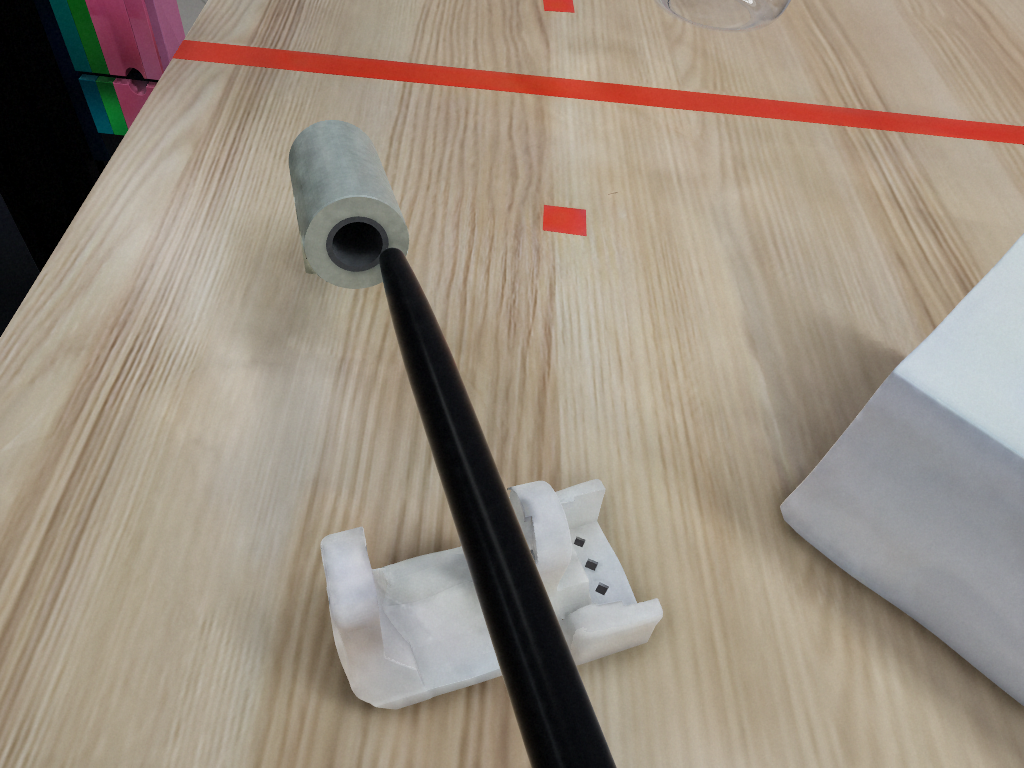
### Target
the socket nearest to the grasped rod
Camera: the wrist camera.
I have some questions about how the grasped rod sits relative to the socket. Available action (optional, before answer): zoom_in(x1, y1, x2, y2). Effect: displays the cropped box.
zoom_in(260, 160, 460, 360)
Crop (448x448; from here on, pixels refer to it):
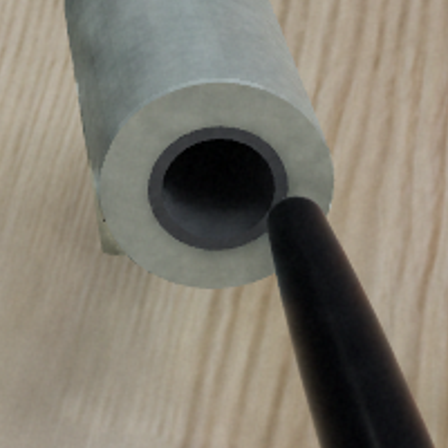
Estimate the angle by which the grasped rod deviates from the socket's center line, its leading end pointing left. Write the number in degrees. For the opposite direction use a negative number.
0
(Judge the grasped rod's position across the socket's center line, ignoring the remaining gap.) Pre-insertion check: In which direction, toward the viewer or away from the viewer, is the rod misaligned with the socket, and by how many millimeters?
Toward the viewer, 2 mm
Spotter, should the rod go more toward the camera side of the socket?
No
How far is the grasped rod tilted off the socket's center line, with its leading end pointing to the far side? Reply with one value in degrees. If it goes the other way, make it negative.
-1
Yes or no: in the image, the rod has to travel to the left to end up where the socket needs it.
Yes
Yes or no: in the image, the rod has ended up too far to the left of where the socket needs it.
No
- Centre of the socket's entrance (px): x=218, y=189
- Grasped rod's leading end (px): x=292, y=212
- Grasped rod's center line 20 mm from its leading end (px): x=322, y=299
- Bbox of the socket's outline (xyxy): [161, 138, 275, 238]
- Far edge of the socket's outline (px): x=234, y=236
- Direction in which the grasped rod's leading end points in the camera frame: [-0.30, -0.64, 0.71]
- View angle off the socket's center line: 29 degrees
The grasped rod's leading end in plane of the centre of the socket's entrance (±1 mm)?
No
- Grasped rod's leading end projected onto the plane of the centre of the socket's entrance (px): x=272, y=157
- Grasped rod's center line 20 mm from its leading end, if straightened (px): x=321, y=296
